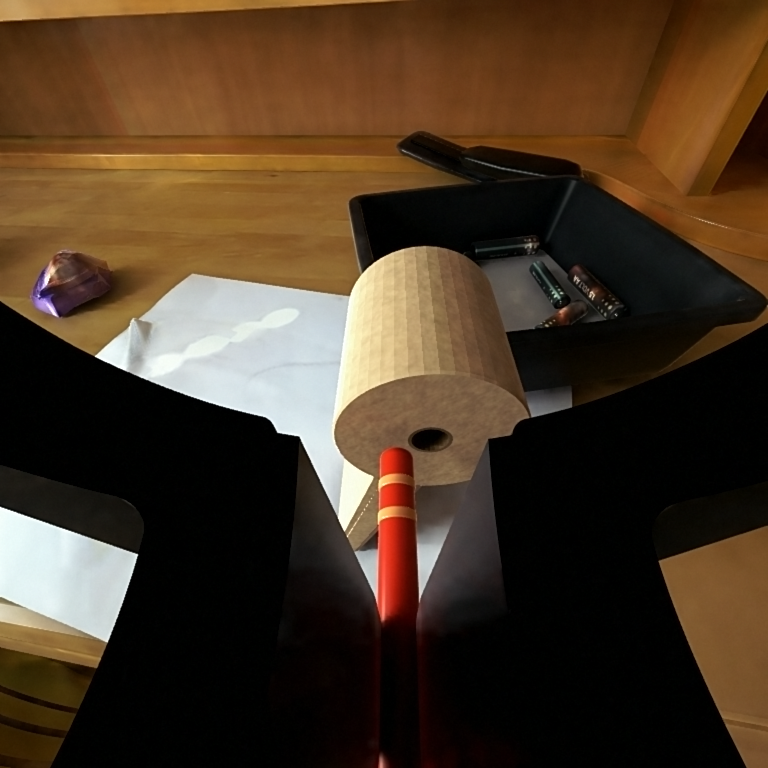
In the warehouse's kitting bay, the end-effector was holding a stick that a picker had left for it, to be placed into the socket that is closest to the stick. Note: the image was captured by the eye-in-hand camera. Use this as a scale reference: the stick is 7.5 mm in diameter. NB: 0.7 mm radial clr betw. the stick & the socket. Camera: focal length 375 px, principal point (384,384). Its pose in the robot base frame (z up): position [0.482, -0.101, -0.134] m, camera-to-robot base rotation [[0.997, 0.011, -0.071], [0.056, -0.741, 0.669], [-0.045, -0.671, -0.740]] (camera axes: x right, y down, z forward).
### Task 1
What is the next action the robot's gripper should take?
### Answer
Shift the stick 8 mm right and 4 mm farther from the camera. Then guide it straight in.
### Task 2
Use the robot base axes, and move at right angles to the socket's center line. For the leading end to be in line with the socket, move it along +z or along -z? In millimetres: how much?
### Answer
-z, 4 mm
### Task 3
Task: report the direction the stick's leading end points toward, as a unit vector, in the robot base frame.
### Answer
[-0.04, 1.00, 0.02]
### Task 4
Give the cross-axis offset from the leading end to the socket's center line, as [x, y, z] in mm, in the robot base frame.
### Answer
[7.9, 0.3, -3.7]
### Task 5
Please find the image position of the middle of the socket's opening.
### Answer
(430,440)
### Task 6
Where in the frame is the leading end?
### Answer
(396,453)
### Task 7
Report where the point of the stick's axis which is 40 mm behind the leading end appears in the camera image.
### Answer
(399,685)
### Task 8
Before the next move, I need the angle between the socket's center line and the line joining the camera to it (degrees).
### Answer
57 deg
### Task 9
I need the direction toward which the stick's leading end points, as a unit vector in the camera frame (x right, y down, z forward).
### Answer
[0.01, -0.75, 0.66]
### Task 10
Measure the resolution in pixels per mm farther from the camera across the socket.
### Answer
2.4
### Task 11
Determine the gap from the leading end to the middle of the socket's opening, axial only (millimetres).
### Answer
6 mm
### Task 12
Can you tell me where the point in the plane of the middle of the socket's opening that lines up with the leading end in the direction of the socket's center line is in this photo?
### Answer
(396,431)
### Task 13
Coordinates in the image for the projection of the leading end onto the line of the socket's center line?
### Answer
(431,461)
